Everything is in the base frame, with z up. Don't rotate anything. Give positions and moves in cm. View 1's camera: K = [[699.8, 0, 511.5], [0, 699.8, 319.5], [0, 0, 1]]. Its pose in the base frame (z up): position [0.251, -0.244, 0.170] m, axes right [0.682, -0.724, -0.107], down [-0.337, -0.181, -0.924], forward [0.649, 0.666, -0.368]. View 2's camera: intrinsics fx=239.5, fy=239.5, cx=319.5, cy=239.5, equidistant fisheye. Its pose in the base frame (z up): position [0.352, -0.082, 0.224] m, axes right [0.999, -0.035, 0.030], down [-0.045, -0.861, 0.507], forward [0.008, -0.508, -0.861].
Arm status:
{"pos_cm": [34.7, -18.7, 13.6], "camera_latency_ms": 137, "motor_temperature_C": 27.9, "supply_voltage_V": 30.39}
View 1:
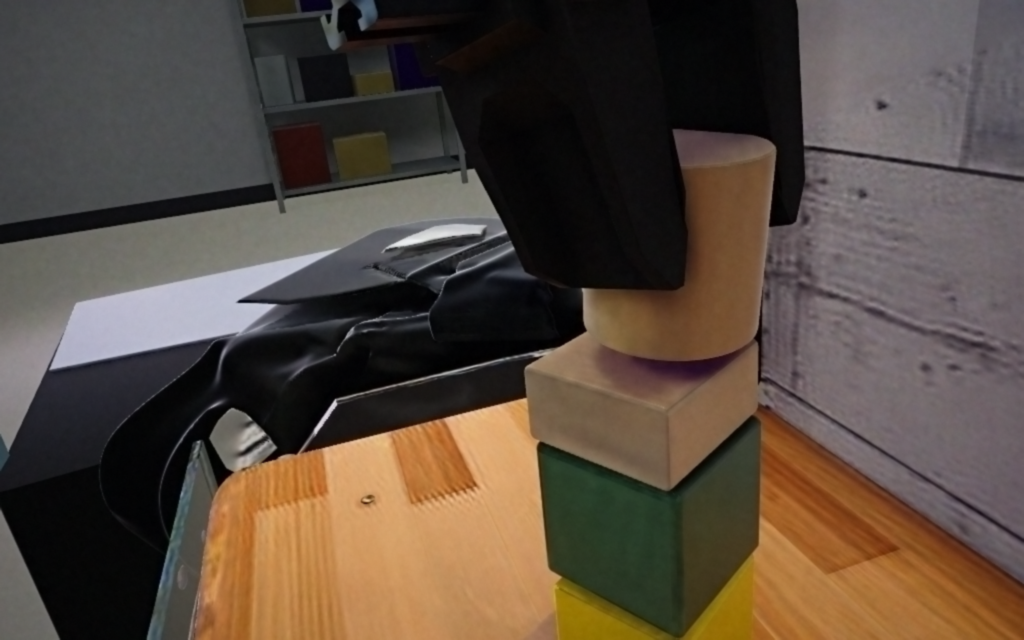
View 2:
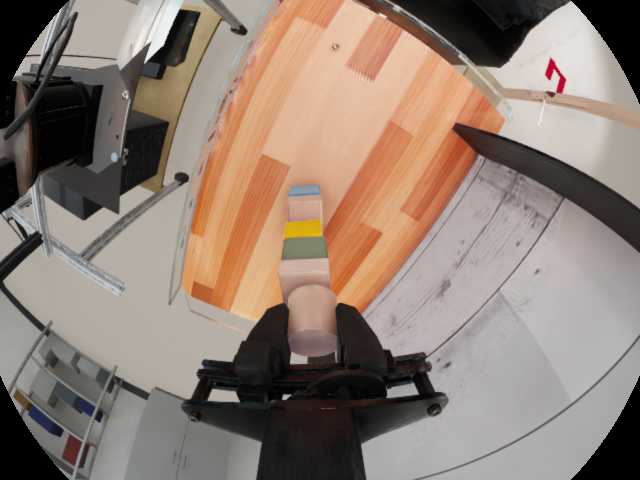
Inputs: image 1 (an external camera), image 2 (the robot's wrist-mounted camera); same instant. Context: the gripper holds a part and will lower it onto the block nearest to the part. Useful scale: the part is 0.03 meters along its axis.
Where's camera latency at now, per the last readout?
137 ms
